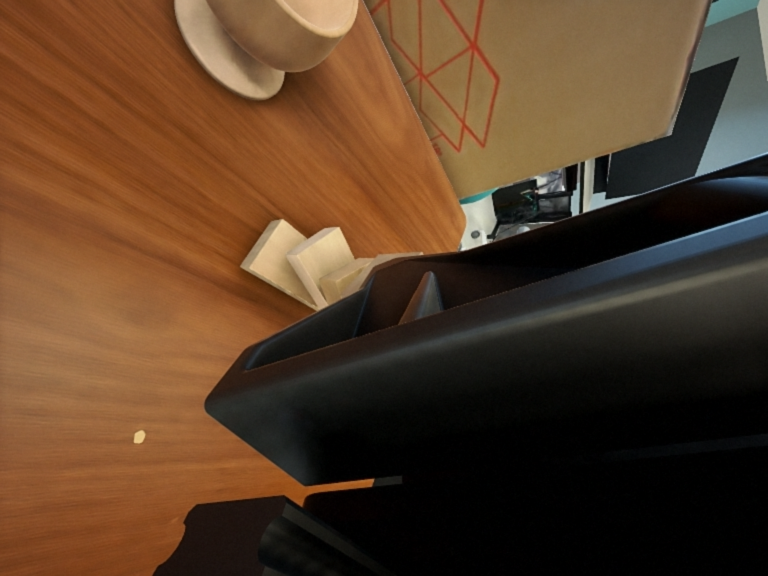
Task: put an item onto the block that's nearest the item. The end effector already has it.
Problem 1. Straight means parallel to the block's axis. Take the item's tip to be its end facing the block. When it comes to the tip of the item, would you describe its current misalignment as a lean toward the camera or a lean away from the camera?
Away
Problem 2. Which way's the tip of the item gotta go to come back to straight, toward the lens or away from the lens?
Toward
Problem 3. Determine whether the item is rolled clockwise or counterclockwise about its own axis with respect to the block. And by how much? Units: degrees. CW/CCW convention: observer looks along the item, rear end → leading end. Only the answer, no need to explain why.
17 deg counterclockwise
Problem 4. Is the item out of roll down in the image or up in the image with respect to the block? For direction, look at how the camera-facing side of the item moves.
down
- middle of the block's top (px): (366, 294)
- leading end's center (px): (376, 295)
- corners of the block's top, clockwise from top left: (335, 281), (378, 257), (390, 304), (353, 333)
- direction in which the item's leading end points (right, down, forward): [-0.64, -0.08, 0.76]
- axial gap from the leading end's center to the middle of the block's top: 6.9 mm
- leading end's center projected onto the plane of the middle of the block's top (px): (366, 294)
